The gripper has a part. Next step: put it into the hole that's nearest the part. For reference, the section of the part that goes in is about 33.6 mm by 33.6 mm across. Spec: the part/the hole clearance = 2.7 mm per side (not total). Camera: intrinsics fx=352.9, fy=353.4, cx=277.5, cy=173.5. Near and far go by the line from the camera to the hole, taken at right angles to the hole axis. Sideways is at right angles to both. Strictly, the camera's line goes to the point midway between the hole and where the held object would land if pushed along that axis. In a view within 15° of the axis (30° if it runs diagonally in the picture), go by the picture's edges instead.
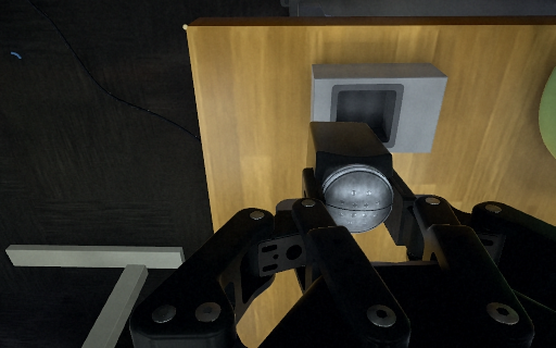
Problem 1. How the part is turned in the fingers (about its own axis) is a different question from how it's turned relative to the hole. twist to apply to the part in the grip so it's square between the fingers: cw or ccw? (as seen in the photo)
ccw
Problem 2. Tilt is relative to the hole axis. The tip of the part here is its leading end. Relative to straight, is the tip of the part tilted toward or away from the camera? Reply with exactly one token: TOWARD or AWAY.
AWAY
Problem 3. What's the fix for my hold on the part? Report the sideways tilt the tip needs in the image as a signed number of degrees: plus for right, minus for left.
4.3°
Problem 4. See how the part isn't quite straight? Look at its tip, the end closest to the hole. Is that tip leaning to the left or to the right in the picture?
Left
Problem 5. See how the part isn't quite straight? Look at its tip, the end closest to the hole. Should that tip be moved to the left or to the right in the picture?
Right
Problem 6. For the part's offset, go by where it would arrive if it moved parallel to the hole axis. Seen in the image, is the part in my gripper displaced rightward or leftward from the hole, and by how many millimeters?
Leftward, 22.8 mm
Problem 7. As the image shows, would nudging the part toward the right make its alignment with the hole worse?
No
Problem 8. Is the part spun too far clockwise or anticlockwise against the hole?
clockwise
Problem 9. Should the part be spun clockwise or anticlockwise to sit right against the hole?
anticlockwise
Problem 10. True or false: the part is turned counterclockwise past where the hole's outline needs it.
False
